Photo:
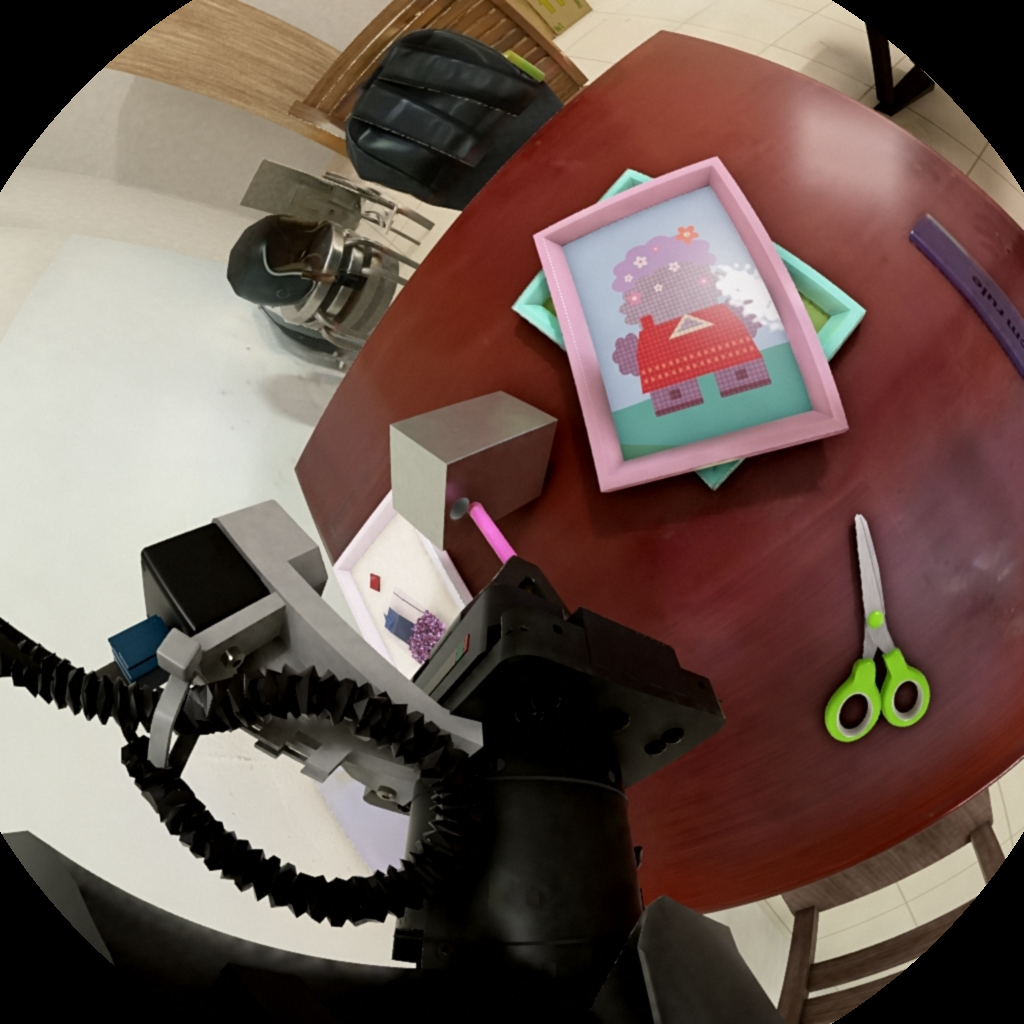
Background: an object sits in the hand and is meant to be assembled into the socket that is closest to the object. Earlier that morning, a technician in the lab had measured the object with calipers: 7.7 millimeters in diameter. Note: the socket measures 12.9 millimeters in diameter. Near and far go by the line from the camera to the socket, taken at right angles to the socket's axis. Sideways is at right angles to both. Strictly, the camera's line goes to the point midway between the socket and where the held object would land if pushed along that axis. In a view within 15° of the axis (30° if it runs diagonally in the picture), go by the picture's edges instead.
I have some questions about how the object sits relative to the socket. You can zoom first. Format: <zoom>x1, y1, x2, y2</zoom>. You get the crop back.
<zoom>430, 440, 540, 550</zoom>
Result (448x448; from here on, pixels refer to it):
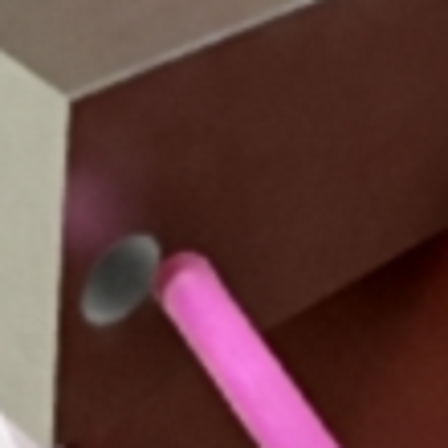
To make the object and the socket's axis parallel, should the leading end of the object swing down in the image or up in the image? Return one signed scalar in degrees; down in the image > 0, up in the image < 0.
15
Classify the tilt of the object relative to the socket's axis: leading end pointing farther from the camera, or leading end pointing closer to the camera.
farther
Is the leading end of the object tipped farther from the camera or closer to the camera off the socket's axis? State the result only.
farther
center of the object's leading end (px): (175, 270)
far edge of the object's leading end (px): (189, 283)
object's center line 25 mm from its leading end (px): (274, 411)
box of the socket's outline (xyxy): [82, 236, 159, 323]
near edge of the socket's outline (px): (97, 263)
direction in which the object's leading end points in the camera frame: [-0.51, -0.66, 0.55]
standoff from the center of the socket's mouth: 6.6 mm
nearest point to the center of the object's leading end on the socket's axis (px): (156, 306)
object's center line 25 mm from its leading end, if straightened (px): (319, 377)
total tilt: 16°
